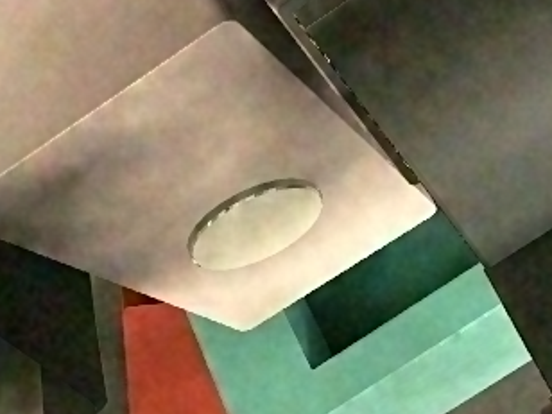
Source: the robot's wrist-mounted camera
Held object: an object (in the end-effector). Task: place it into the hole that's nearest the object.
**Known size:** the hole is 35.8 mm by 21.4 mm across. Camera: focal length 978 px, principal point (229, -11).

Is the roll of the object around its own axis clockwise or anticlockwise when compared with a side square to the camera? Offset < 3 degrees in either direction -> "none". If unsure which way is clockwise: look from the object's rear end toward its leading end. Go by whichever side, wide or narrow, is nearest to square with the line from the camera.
Clockwise
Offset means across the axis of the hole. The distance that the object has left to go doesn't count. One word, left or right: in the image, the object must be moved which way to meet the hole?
right
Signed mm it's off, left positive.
1.6 mm
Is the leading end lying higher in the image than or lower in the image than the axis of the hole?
Higher
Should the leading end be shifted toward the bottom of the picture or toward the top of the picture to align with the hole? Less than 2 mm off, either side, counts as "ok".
ok
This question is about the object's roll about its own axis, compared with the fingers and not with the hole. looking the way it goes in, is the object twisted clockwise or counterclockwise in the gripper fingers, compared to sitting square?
clockwise
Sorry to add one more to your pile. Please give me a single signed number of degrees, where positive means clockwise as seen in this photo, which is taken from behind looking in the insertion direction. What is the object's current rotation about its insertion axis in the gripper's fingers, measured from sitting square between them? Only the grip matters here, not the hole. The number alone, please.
2
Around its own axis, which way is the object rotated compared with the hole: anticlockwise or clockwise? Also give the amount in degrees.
Clockwise, 1 degree
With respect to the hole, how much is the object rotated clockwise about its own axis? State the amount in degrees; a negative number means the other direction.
1
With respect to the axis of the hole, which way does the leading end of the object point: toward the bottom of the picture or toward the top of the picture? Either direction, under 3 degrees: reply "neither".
neither
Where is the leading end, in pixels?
(311, 215)
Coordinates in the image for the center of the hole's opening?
(369, 257)
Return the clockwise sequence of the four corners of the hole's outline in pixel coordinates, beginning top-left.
(259, 260), (424, 150), (492, 254), (312, 370)
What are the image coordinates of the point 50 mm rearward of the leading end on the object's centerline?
(145, 102)
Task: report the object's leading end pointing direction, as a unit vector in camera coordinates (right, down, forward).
[0.45, 0.44, 0.78]
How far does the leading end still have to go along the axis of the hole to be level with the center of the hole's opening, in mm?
22.1 mm
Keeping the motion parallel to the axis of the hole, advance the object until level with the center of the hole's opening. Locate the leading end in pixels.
(360, 250)
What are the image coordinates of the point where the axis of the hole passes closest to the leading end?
(322, 223)
